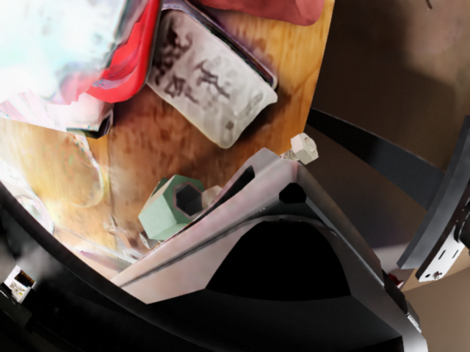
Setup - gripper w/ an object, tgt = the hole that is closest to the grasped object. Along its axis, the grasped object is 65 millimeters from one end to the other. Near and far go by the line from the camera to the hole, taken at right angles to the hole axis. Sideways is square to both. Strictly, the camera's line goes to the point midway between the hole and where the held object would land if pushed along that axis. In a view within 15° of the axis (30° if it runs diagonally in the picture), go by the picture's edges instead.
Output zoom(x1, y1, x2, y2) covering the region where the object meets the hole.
zoom(150, 140, 260, 250)
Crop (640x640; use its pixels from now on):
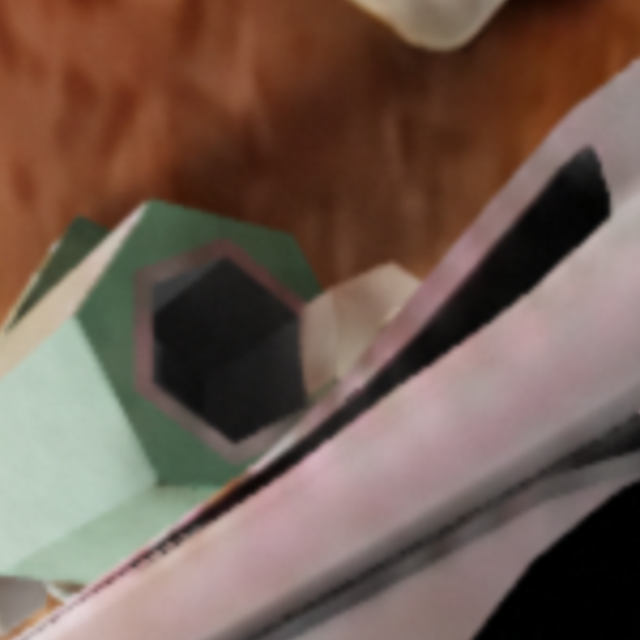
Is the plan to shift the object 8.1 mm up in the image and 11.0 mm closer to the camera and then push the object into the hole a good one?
Yes. It's already straight, so go ahead.
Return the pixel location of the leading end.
(364, 365)
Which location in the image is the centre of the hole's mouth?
(229, 347)
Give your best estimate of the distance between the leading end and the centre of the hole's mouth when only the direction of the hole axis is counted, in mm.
2.0 mm
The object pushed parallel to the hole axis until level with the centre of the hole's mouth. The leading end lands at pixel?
(352, 372)
